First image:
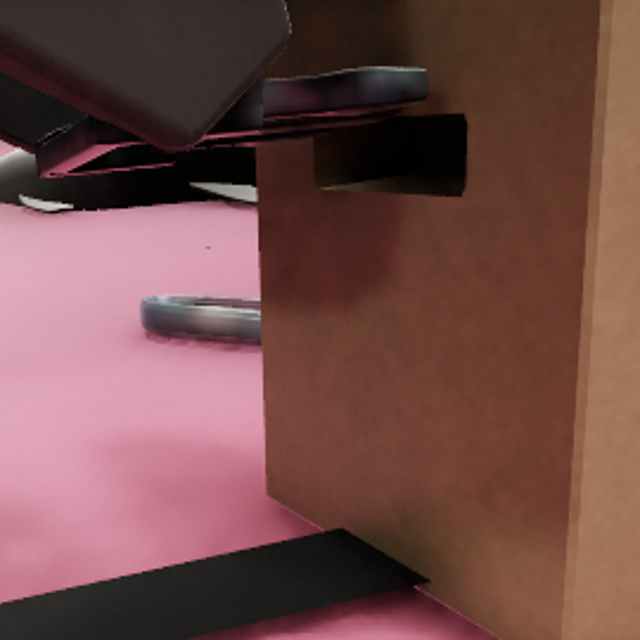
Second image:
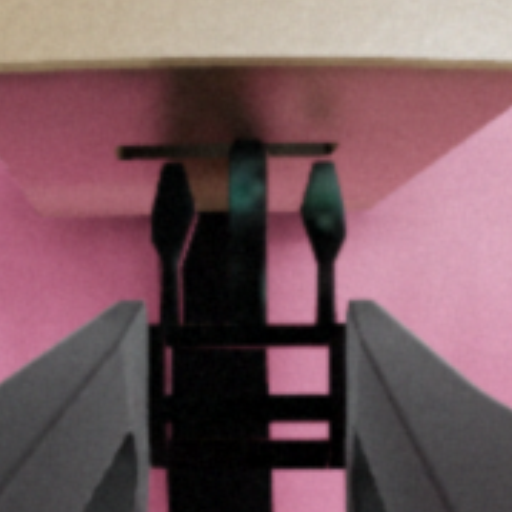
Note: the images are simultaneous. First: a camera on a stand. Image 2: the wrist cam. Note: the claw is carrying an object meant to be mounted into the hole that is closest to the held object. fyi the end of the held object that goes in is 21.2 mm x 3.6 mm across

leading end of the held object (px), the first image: (392, 102)
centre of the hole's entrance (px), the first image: (381, 155)
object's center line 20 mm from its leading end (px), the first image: (211, 119)
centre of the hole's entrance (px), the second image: (226, 150)
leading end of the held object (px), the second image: (248, 142)
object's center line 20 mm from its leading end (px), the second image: (248, 322)
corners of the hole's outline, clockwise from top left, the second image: (114, 146), (341, 142), (329, 156), (116, 160)
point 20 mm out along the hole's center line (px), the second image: (232, 324)
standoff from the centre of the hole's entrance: 0.2 mm
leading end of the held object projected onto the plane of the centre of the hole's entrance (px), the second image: (248, 140)
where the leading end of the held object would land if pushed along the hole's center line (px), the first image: (394, 102)
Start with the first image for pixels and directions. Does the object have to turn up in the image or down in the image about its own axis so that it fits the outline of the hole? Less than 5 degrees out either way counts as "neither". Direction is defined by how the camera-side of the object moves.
down
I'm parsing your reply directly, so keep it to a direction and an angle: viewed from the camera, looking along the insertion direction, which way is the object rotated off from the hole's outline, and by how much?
counterclockwise 9°
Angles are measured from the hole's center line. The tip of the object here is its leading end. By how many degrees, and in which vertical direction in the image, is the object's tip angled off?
3° down
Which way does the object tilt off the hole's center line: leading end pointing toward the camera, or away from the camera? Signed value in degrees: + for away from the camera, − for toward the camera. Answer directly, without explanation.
-2
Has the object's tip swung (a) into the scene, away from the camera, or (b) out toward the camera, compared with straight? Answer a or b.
b
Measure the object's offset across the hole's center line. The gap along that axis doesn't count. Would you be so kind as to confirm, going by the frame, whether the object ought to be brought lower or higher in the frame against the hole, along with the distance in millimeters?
Lower, 5.2 mm
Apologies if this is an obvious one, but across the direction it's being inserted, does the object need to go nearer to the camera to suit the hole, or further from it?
further
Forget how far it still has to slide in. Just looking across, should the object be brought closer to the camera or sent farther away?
farther away
